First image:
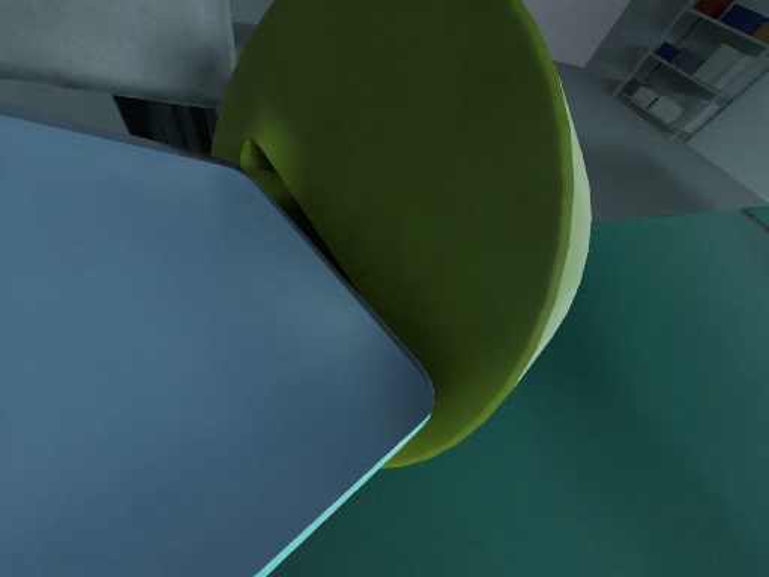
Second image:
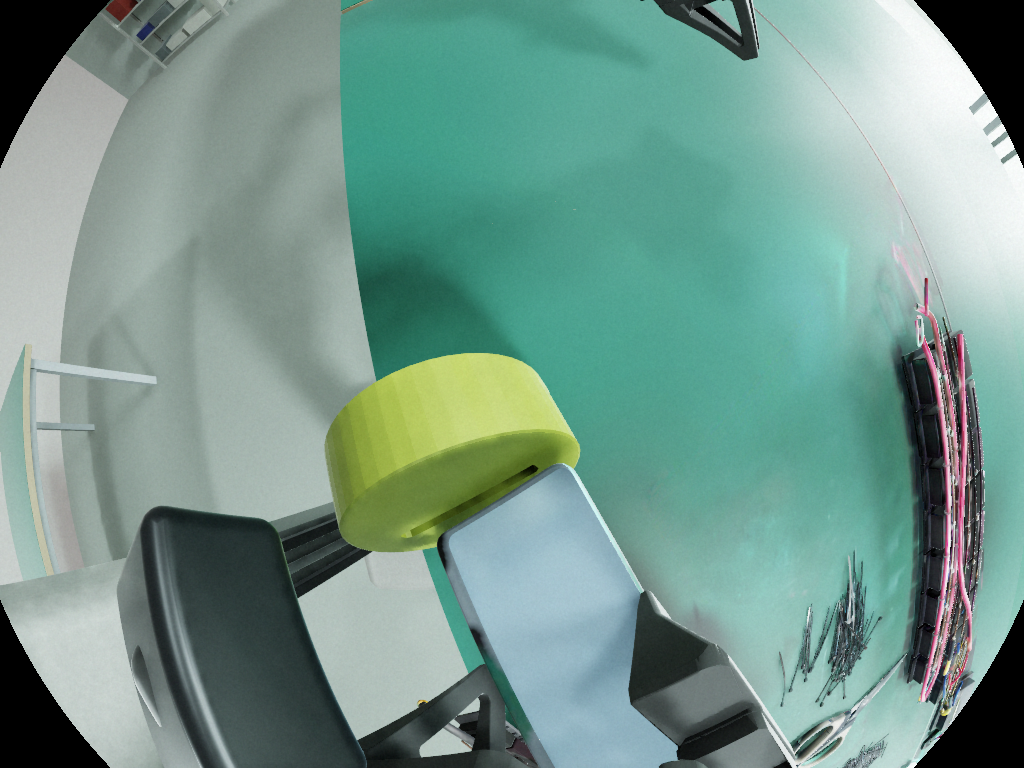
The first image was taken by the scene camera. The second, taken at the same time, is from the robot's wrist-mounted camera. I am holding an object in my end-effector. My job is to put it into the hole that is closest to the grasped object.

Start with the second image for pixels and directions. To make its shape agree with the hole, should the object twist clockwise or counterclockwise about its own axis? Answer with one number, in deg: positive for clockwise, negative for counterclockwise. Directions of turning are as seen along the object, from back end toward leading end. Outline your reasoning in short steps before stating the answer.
Across its leading end, its midline runs from (440, 535) to (559, 461)
Matched to the hole, that would run from (434, 534) to (562, 463)
So it's rolled about 8° counterclockwise
Final answer: 8

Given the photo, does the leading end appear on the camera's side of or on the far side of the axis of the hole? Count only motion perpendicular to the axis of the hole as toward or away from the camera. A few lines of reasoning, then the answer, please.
The second image: leading end at (495, 502), hole at (466, 505)
The first image: leading end at (315, 261), hole at (299, 232)
Let g be the gap along the axis, d the offset away from the second image's camera, and s the offset to the right in the second image
s ≈ 13.6 mm
In the second image it looks 3.4 mm out along the axis: 0.94 g + 0.33 d - 0.01 s = 3.4
In the first image it looks 5.8 mm across the axis (down is positive): 0.51 d + 0.86 s = 5.8
Solving: g = 7.8 mm, d = -11.6 mm
Final answer: Camera's side

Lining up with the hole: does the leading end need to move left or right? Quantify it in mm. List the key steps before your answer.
Leading end at (495, 502), hole at (466, 505)
Gap along the axis ≈ 7.7 mm
Pushed straight in, it lands at (489, 487)
Its miss has a component of 28.5 px right
Scale that way ≈ 2.09 px/mm
Offset = 28.5 / 2.09 = 13.6 mm
Final answer: 13.6 mm left

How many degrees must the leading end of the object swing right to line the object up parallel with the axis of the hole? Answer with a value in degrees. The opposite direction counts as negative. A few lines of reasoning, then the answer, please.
Leading end at (495, 502)
50 mm back along its center line: (543, 601)
If it were straight, that would be at (541, 602)
The difference has a component of 1.8 px right
At about 2.39 px/mm, that's 1.8 / 2.39 = 0.8 mm
Its back end leans asin(0.8 / 50) = 1° that way, so its leading end points left
Final answer: 1
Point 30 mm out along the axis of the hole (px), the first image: (164, 222)
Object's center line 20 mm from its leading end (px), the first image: (218, 263)
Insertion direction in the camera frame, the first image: [0.62, -0.09, 0.78]
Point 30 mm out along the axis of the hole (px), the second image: (489, 561)
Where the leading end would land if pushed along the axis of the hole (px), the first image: (341, 260)

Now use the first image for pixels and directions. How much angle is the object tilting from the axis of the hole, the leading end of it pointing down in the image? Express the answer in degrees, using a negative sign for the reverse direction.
0

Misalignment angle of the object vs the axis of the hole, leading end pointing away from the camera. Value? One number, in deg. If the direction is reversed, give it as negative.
1
